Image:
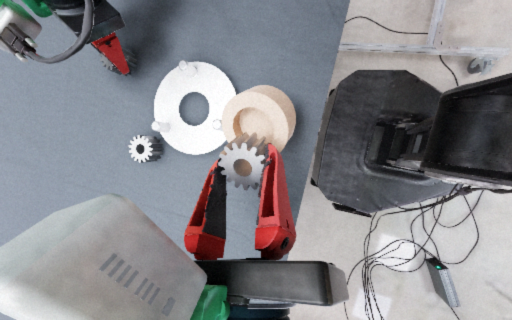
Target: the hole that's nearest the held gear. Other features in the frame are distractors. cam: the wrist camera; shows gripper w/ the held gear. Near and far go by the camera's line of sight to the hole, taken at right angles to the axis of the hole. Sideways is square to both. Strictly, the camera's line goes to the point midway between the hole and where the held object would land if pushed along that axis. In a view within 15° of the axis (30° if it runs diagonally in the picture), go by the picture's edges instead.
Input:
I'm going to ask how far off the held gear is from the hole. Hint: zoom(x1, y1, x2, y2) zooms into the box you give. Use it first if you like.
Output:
zoom(190, 100, 300, 210)
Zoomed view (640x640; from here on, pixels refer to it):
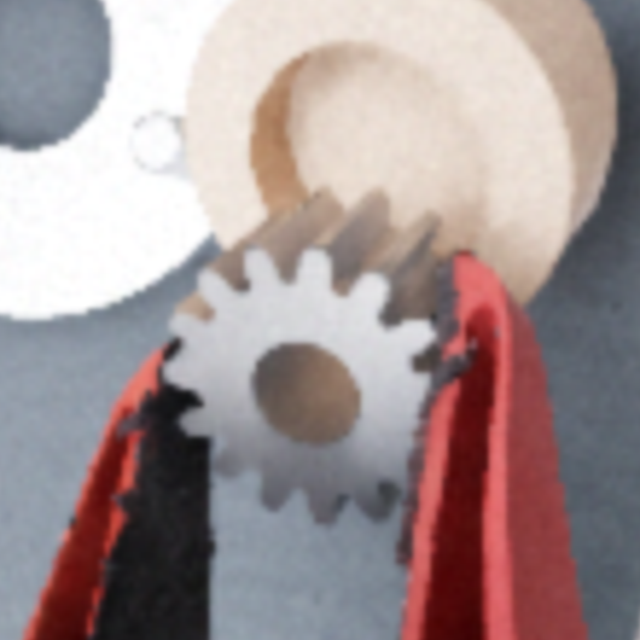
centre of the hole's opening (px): [365, 172]
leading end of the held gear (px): [366, 318]
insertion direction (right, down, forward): [0.37, -0.49, 0.79]
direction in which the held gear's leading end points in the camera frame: [0.30, -0.42, 0.86]
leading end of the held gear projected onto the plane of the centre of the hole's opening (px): [420, 251]
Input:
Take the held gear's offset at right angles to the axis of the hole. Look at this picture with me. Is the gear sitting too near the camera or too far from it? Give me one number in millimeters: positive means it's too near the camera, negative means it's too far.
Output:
-4 mm
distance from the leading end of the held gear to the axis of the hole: 1.7 cm
